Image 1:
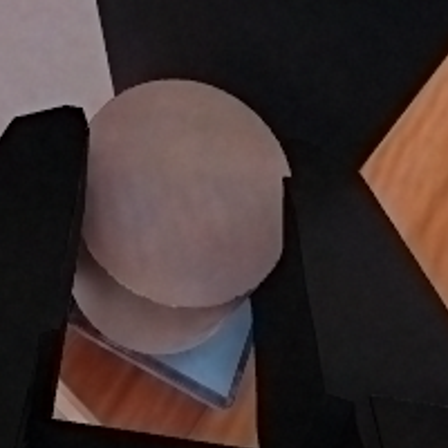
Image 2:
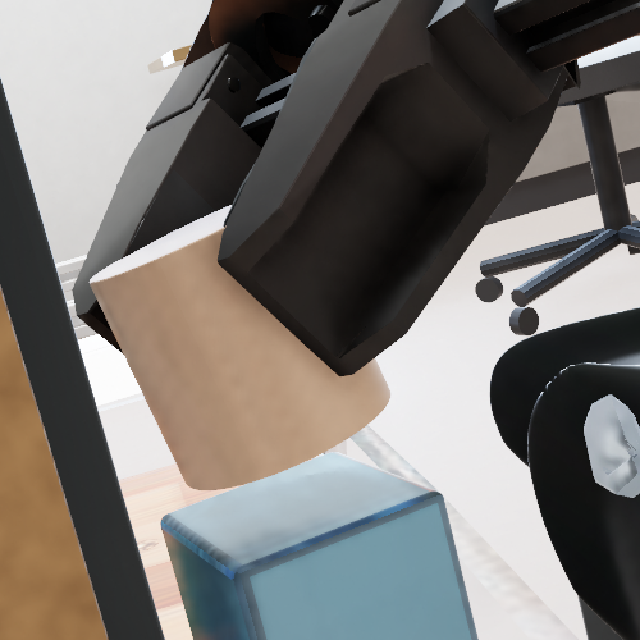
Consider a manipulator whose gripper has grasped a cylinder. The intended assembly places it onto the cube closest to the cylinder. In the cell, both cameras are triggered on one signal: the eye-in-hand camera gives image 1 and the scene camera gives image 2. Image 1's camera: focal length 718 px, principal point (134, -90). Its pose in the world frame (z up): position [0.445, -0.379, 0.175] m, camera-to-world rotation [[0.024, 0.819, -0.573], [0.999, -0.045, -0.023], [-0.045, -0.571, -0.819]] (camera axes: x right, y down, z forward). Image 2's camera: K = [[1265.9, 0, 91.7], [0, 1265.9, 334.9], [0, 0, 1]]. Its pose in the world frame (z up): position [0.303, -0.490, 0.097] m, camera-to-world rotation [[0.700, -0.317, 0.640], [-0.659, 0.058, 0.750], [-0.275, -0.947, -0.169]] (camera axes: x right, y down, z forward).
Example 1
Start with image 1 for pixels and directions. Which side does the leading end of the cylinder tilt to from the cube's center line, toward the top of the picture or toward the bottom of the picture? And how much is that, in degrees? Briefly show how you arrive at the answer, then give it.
Leading end at (155, 249)
20 mm back along its center line: (172, 207)
If it were straight, that would be at (152, 222)
The difference has a component of 15.3 px toward the top of the picture
At about 7.68 px/mm, that's 15.3 / 7.68 = 2.0 mm
Its top leans asin(2.0 / 20) = 6° that way, so its leading end points toward the bottom of the picture
=> Down, 6°
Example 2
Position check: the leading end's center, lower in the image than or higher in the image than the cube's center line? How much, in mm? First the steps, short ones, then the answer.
Leading end at (155, 249), cube at (179, 270)
Gap along the axis ≈ 10.3 mm
Pushed straight on, it lands at (156, 260)
Its miss has a component of 10.1 px toward the top of the picture
Scale that way ≈ 6.44 px/mm
Offset = 10.1 / 6.44 = 1.6 mm
=> Higher, 1.6 mm
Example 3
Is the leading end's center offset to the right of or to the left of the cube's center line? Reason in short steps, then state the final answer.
Leading end at (155, 249), cube at (179, 270)
Gap along the axis ≈ 10.3 mm
Pushed straight on, it lands at (156, 260)
Its miss has a component of 22.3 px to the left
Scale that way ≈ 5.84 px/mm
Offset = 22.3 / 5.84 = 3.8 mm
=> Left
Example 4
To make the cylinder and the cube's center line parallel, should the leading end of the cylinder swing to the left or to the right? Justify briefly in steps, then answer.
Leading end at (155, 249)
20 mm back along its center line: (172, 207)
If it were straight, that would be at (152, 222)
The difference has a component of 20.5 px to the right
At about 7.23 px/mm, that's 20.5 / 7.23 = 2.8 mm
Its top leans asin(2.8 / 20) = 8° that way, so its leading end points to the left
=> Right
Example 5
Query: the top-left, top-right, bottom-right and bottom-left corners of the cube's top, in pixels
(136, 151), (293, 224), (231, 413), (59, 318)
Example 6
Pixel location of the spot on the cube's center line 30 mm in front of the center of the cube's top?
(180, 234)
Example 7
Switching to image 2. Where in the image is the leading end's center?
(286, 436)
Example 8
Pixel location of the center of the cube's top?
(291, 503)
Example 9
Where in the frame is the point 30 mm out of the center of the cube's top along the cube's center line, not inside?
(234, 292)
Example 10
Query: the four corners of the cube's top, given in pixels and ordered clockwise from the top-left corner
(154, 515), (336, 447), (446, 488), (235, 572)
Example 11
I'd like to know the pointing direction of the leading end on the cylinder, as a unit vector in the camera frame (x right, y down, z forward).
[0.43, 0.89, 0.12]
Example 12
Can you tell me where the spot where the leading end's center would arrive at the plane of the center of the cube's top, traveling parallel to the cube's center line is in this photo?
(306, 509)
